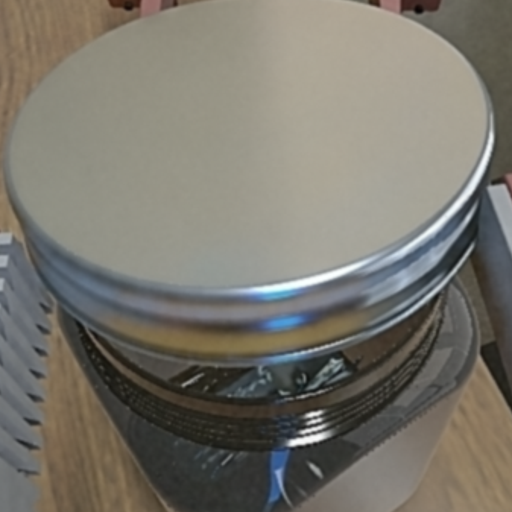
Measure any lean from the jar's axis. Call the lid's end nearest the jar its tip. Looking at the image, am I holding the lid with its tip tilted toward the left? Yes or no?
No

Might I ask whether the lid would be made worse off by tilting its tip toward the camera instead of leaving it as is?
Yes

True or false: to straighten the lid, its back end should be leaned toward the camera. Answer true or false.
true
